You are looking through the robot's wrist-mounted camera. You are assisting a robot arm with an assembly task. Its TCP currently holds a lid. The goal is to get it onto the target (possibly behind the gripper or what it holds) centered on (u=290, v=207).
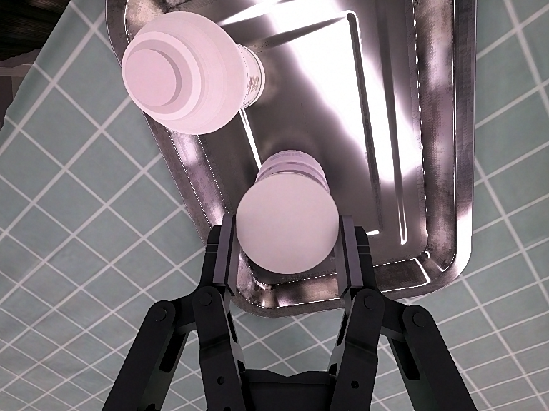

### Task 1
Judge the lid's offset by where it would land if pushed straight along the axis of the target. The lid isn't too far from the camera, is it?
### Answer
Yes, it is.
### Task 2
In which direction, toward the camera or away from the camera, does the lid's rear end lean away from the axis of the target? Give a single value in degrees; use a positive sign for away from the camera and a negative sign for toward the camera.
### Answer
-16
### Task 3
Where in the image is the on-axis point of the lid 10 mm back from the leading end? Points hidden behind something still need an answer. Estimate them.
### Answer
x=286, y=224
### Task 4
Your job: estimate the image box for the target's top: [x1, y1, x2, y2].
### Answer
[251, 169, 330, 241]
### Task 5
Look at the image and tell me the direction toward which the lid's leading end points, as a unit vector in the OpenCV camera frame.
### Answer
[0.04, -0.17, 0.99]
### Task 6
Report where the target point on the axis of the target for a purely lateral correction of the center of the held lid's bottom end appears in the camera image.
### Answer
x=290, y=214
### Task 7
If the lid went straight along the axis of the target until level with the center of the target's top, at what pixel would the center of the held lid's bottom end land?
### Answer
x=287, y=213
